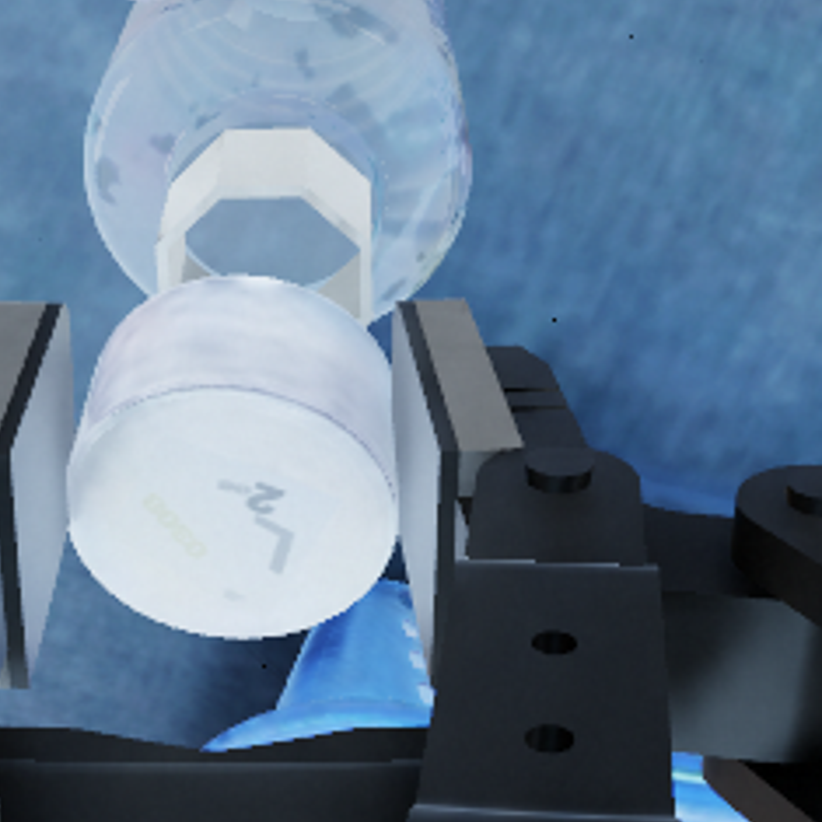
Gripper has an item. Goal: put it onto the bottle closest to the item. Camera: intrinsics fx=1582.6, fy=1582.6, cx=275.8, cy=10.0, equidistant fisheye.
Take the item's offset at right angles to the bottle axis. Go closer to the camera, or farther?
Closer.

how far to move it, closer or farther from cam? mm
closer, 3 mm

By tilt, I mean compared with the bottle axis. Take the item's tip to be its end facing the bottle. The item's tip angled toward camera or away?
toward

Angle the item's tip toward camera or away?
away

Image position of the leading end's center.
[246, 399]

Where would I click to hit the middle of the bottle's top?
[263, 284]

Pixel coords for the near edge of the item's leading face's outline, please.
[258, 270]

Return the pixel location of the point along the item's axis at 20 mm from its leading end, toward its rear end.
[229, 516]

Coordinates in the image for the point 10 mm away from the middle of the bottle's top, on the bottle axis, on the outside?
[259, 324]

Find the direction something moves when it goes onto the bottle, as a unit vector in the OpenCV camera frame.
[0.04, -0.30, 0.95]

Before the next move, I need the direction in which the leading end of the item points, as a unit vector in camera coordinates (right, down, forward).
[0.06, -0.37, 0.93]

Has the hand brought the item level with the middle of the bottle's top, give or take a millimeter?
no

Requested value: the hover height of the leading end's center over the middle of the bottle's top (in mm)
21 mm

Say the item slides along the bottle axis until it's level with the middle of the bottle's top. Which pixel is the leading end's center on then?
[255, 307]
